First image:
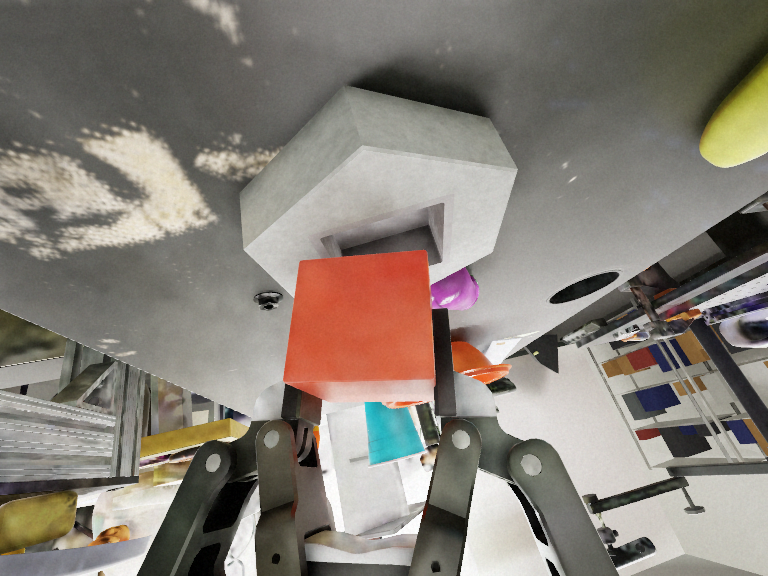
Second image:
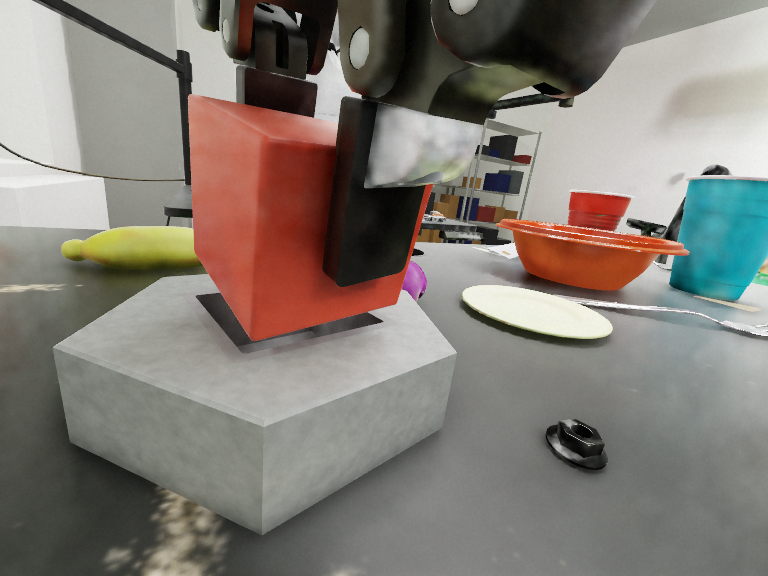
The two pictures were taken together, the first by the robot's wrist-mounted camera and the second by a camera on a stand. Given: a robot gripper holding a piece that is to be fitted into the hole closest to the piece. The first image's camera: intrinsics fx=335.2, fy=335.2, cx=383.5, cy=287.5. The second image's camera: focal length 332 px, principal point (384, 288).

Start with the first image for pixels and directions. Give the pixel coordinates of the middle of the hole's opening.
(389, 252)
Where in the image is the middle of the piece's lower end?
(373, 283)
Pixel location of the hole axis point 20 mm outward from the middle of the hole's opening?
(401, 292)
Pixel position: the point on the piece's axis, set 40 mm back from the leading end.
(371, 381)
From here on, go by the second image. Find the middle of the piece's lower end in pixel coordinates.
(296, 279)
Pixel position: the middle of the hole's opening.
(288, 308)
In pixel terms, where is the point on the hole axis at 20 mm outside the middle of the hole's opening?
(290, 252)
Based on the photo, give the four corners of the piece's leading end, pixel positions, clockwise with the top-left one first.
(193, 253), (322, 242), (397, 305), (251, 344)
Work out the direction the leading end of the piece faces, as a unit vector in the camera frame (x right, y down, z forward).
[-0.23, 0.85, 0.47]
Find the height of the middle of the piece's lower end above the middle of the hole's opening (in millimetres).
13.8 mm
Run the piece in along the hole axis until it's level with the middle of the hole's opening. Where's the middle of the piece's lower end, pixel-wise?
(294, 320)
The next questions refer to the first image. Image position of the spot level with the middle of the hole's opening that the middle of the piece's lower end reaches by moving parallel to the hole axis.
(366, 255)
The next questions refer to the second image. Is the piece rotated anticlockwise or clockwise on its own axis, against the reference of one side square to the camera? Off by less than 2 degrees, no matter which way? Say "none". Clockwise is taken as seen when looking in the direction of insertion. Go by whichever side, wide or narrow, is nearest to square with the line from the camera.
anticlockwise
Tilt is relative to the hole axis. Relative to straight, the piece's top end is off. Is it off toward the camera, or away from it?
toward
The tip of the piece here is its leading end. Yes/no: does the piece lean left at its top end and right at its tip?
no
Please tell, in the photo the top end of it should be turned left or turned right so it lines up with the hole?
left
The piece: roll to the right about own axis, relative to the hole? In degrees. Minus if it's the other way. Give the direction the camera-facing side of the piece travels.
1
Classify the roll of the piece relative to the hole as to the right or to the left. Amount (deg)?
right, 1 degree
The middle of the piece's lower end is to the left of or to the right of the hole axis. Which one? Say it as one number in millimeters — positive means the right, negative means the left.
2.2
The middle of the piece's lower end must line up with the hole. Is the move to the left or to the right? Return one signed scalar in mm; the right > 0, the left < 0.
-2.2
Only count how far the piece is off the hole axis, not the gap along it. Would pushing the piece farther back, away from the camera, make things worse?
No
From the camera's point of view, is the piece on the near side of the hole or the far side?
The near side.
